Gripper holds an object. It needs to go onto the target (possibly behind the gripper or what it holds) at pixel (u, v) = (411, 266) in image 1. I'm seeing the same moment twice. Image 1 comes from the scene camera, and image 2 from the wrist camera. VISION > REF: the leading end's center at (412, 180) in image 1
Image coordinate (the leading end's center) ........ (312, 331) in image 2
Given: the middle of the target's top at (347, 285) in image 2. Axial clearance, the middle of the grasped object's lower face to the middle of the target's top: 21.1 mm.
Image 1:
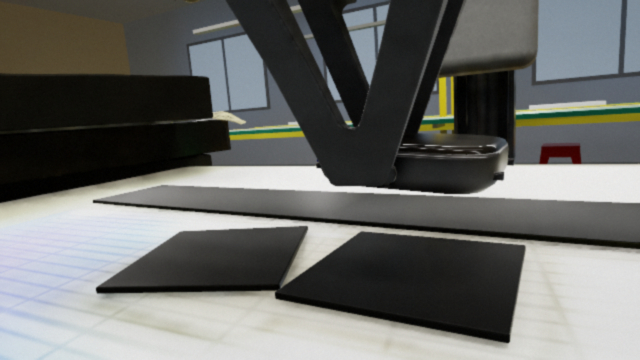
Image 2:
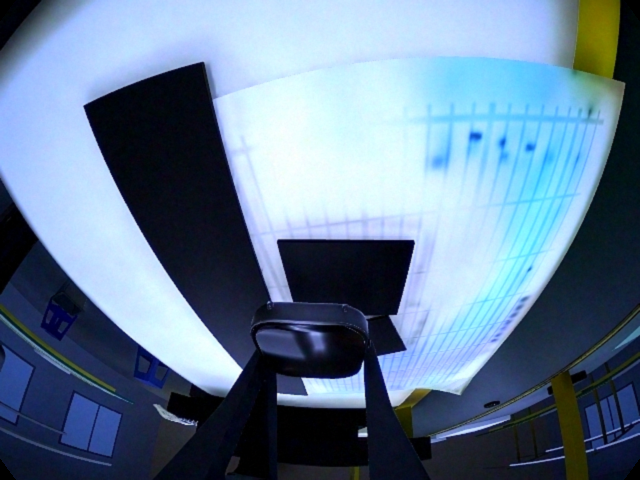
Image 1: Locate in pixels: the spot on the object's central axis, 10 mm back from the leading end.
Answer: (413, 146)
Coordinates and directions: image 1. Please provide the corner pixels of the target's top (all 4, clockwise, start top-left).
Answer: (273, 291), (361, 229), (526, 244), (511, 340)
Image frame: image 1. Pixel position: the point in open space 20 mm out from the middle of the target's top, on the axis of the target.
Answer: (408, 194)
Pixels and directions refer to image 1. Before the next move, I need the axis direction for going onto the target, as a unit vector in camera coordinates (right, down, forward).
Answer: [0.07, 0.98, 0.16]
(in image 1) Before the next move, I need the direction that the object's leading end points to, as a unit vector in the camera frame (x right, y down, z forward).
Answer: [0.03, 0.98, 0.19]
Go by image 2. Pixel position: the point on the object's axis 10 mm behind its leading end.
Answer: (310, 353)
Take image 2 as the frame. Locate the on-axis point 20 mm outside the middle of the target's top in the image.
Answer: (347, 326)
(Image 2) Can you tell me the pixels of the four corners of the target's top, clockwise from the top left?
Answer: (275, 241), (420, 242), (397, 315), (293, 315)
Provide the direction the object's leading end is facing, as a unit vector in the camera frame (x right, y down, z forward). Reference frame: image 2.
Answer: [0.06, -0.65, 0.75]
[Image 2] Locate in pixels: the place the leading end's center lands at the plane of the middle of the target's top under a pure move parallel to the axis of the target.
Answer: (315, 289)
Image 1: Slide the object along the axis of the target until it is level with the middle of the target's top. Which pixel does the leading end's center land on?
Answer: (415, 248)
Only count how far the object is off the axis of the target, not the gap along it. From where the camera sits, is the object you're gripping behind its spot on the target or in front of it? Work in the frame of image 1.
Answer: Behind
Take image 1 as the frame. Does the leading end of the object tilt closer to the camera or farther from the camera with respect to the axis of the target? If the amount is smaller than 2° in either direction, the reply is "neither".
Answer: neither
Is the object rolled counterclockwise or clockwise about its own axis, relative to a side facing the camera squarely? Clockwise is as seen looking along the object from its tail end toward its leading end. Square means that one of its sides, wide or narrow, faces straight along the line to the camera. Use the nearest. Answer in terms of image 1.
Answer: Clockwise
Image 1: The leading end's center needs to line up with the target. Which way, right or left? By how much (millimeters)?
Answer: Left, 1.3 mm
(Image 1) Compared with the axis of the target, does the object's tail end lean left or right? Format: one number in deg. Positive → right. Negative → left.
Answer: 3
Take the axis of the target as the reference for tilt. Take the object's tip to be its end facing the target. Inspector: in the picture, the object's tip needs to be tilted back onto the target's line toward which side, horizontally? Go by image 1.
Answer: Right
